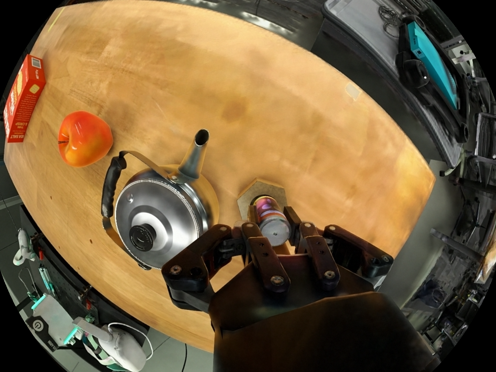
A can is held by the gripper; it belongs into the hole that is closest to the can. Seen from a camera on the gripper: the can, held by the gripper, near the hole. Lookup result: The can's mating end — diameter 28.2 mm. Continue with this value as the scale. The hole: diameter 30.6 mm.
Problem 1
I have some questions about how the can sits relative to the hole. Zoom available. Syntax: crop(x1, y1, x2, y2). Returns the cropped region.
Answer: crop(220, 150, 320, 250)
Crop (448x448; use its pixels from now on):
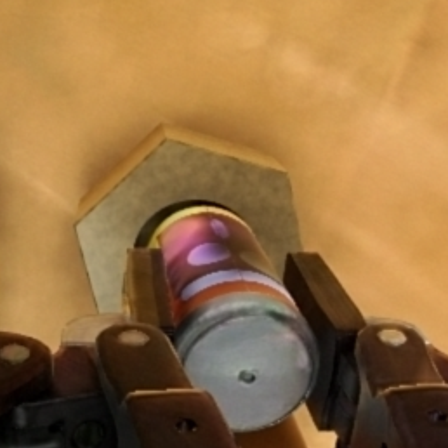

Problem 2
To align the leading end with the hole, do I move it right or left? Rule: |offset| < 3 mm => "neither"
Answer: neither

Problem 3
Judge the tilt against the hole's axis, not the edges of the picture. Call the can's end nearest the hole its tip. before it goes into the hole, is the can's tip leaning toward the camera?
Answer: yes

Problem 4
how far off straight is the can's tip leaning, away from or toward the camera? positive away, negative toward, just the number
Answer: -6°

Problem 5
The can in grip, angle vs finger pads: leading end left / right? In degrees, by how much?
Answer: Right, 1°
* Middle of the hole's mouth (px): (195, 259)
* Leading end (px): (201, 257)
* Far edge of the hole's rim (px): (211, 315)
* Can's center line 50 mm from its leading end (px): (232, 361)
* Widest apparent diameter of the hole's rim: 126 px
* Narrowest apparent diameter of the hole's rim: 116 px
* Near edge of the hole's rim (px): (178, 200)
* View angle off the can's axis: 24°
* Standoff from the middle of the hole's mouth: 1.2 mm
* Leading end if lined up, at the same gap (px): (195, 261)
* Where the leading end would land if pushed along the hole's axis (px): (201, 256)
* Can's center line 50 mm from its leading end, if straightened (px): (225, 338)
